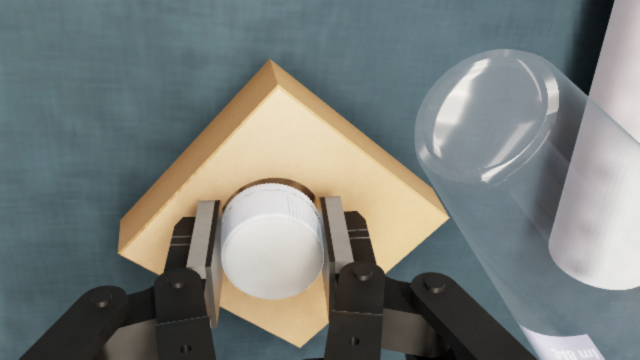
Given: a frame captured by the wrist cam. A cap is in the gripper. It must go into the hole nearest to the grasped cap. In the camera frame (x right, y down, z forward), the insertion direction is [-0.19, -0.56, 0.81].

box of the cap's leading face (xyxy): [221, 182, 321, 267]
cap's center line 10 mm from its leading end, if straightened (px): (275, 246)
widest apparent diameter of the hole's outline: 102 px
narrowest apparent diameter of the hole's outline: 80 px

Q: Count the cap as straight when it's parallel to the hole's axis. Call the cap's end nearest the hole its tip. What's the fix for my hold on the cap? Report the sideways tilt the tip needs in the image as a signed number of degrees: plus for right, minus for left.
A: -6.4°

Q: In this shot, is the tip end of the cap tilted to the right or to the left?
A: It's tilted to the right.
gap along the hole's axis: 6.3 mm
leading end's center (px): (271, 226)
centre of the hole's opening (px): (270, 220)
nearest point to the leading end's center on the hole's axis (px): (273, 231)
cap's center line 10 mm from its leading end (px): (271, 243)
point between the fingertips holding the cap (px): (271, 233)

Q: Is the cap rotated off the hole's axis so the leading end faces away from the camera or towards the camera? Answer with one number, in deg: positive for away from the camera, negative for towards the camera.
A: 7.6

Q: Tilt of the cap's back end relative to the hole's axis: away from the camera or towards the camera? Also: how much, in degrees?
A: 7.6° towards
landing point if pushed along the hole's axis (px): (268, 214)

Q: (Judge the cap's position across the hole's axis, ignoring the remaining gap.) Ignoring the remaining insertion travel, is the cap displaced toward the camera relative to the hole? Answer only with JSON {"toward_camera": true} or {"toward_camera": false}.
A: {"toward_camera": true}

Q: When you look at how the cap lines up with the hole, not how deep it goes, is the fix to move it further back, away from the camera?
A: Yes
